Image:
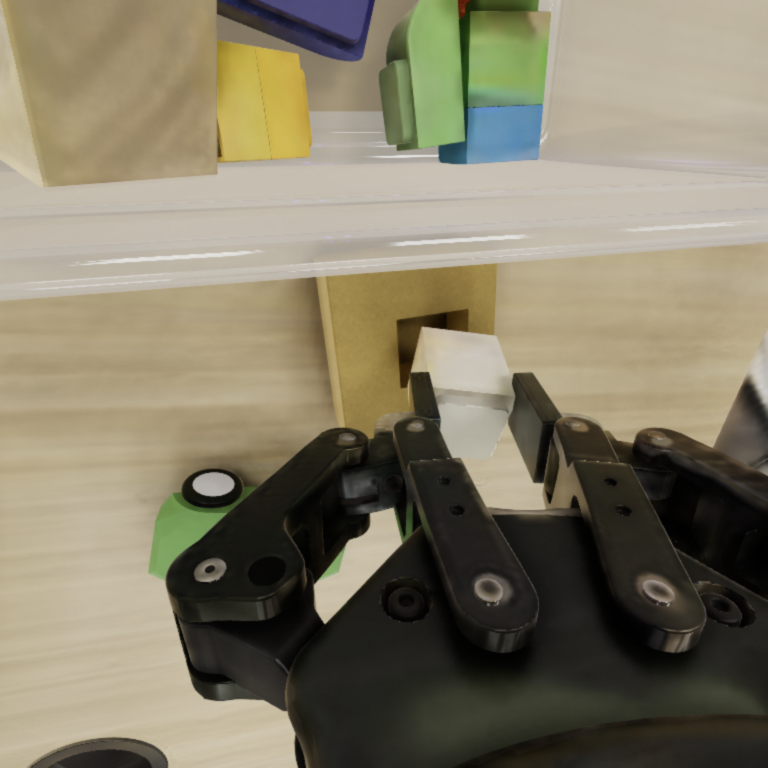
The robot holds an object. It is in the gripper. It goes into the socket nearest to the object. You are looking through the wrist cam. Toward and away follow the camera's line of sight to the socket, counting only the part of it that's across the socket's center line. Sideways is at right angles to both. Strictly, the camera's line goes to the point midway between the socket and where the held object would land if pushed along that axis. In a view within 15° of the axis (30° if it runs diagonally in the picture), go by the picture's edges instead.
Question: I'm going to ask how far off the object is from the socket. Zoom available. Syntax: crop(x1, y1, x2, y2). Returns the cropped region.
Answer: crop(350, 270, 550, 470)
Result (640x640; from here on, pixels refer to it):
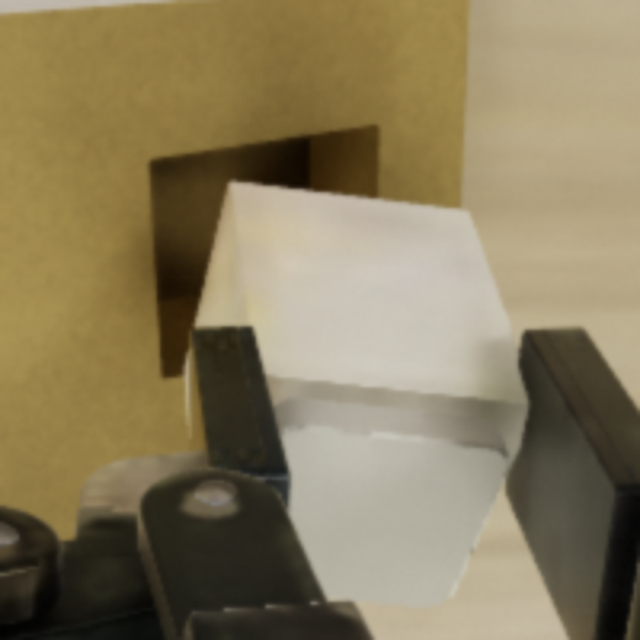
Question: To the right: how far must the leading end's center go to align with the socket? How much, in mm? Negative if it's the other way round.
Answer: -1.3
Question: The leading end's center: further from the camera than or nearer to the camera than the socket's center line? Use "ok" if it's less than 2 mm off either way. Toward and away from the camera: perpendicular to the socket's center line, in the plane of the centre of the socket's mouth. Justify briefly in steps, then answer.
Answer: Leading end at (320, 293), socket at (268, 254)
Gap along the axis ≈ 9.7 mm
Pushed straight in, it lands at (294, 267)
Its miss has a component of 27.3 px further from the camera
Scale that way ≈ 6.15 px/mm
Offset = 27.3 / 6.15 = 4.4 mm
So: further
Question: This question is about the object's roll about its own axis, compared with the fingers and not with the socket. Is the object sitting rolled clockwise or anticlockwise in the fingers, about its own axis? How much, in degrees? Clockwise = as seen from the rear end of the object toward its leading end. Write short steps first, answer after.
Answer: Across its leading end, its midline runs from (204, 279) to (434, 306)
Square in the fingers, that would run from (202, 295) to (438, 290)
So it's rolled about 10° clockwise
So: clockwise, 10°
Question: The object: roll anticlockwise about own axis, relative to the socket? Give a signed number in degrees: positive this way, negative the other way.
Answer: -11
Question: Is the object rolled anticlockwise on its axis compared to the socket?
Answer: no
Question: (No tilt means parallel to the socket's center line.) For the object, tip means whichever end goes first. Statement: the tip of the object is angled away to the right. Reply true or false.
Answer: true
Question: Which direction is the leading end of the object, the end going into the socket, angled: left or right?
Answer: right
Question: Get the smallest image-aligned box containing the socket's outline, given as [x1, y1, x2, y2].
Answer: [148, 124, 379, 379]
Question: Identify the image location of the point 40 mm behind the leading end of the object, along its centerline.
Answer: (362, 504)
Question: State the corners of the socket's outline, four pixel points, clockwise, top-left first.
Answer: (148, 159), (379, 124), (376, 340), (161, 379)
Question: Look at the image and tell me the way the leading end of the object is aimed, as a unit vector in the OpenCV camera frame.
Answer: [-0.01, -0.64, 0.77]
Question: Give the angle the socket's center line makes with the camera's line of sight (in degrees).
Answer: 30°
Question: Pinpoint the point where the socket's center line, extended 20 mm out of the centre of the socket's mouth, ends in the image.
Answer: (323, 310)
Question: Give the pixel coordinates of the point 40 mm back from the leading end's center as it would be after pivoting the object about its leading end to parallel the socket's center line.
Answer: (457, 430)
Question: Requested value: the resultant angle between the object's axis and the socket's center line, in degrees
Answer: 20°
